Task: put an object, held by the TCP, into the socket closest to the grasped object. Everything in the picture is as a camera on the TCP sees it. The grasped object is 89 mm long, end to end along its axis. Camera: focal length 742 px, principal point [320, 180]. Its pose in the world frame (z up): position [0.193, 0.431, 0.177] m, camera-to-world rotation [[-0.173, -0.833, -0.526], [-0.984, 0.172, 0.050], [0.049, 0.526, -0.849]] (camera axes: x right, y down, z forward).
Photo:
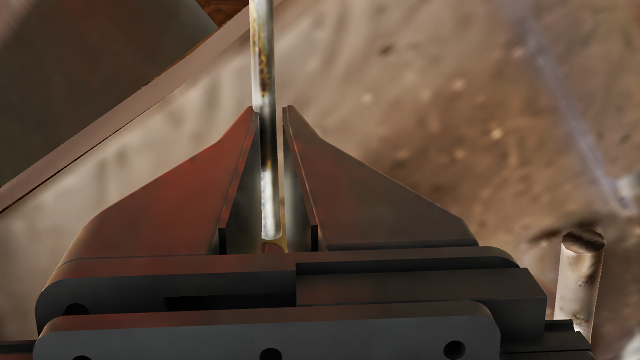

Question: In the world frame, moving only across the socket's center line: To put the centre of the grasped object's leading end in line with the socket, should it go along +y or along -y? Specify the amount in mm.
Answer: 0 mm
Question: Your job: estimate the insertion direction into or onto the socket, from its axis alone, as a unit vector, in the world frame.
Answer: [-0.95, 0.31, 0.00]
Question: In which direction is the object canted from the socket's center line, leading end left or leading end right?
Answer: Right
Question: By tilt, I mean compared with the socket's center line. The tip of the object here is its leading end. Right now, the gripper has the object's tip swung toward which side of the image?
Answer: Right
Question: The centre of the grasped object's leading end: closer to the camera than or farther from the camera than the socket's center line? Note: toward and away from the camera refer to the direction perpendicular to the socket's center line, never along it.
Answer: Farther
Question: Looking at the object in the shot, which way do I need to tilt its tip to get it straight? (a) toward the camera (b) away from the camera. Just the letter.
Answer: b
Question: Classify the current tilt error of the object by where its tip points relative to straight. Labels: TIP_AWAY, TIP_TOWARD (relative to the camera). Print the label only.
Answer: TIP_TOWARD
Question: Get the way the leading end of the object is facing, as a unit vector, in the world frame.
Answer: [-0.98, 0.17, 0.05]
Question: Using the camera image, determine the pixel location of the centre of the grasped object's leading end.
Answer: [270, 233]
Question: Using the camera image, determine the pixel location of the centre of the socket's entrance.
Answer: [269, 251]
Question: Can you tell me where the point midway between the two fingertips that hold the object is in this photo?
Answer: [273, 132]
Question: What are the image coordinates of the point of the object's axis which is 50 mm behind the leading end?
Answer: [262, 35]
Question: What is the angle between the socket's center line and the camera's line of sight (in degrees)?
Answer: 53 degrees
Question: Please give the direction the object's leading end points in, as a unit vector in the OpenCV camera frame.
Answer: [0.00, 0.87, 0.49]
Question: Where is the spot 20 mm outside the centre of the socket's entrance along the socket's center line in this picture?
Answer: [279, 180]
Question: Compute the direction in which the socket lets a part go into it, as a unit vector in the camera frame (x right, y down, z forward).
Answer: [-0.14, 0.84, 0.52]
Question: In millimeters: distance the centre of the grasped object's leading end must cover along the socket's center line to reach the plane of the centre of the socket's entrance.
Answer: 1 mm
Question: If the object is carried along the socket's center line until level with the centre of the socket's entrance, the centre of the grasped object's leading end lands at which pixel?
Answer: [269, 238]
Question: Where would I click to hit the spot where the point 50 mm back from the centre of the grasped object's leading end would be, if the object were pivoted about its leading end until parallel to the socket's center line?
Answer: [295, 41]
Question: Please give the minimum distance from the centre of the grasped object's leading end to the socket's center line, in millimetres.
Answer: 5 mm
